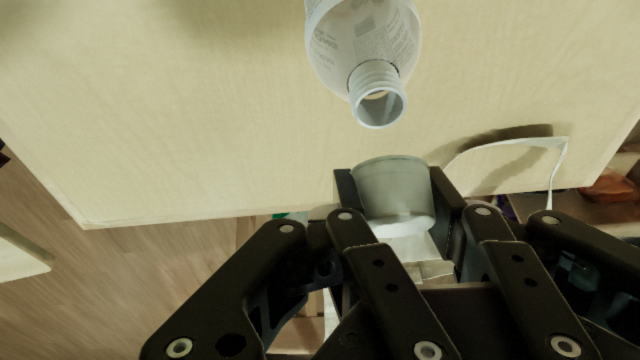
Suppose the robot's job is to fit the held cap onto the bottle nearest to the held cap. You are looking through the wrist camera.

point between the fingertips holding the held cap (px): [384, 188]
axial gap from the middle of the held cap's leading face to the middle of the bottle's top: 39.4 mm
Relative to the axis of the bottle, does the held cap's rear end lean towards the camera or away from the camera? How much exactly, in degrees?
away, 16°
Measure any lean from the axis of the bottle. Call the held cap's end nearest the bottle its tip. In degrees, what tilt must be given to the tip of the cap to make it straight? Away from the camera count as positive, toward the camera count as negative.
+16°
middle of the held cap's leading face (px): [388, 172]
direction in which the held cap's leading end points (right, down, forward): [-0.04, -0.91, 0.40]
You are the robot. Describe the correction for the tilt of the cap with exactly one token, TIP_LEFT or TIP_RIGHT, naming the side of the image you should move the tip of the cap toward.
TIP_LEFT
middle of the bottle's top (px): [380, 108]
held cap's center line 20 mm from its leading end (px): [394, 219]
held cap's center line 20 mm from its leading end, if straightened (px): [397, 212]
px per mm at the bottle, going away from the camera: 1.6
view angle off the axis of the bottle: 41°
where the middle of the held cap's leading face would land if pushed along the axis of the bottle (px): [373, 110]
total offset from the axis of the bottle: 3.0 mm
